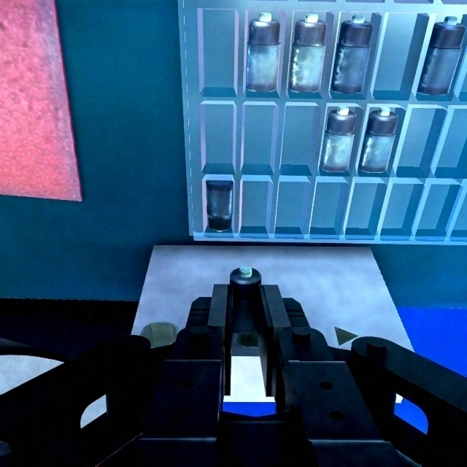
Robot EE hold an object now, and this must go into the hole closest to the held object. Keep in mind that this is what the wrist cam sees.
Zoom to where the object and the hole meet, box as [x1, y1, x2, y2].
[180, 220, 310, 350]
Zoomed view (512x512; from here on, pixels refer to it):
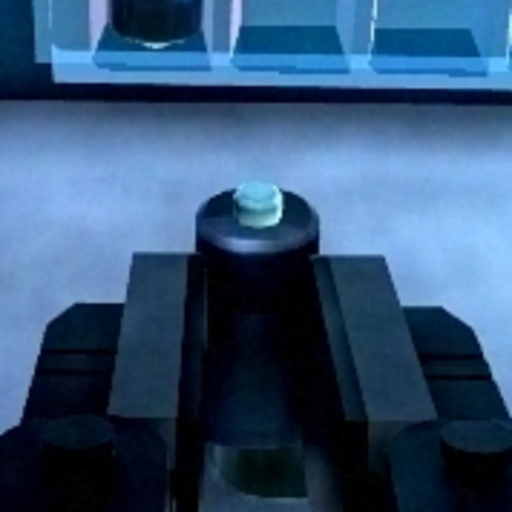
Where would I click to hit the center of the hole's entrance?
[282, 452]
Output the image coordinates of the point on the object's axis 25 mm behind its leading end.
[257, 204]
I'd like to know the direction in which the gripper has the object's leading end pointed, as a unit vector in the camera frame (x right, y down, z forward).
[-0.01, 0.87, 0.49]
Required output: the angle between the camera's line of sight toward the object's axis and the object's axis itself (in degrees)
49°
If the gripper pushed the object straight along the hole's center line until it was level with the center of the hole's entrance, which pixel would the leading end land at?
[251, 463]
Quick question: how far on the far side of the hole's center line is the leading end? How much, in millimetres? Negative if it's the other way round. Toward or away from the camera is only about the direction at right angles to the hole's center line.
-1.7
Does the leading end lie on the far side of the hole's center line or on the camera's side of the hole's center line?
Camera's side
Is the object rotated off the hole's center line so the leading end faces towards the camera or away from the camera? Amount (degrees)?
Towards, 6°
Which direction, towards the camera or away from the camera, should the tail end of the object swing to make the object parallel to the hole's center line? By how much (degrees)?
Towards, 6°
